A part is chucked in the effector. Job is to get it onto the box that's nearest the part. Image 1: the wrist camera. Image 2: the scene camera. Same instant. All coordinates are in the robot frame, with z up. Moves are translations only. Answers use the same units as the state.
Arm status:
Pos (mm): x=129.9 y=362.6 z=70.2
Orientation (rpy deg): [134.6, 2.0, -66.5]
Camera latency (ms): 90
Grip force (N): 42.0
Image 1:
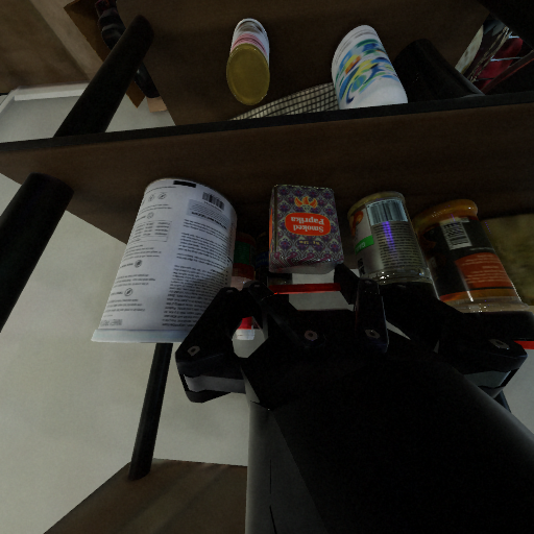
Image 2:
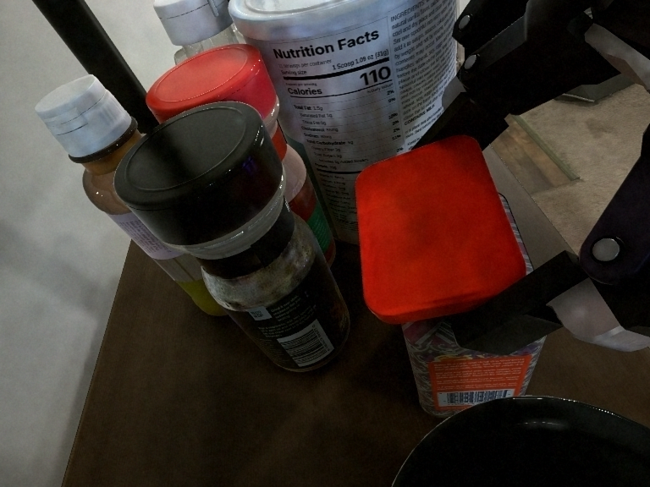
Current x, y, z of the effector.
x=129.9 y=362.6 z=70.2
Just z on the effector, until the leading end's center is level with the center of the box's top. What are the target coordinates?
x=129.9 y=362.6 z=53.6
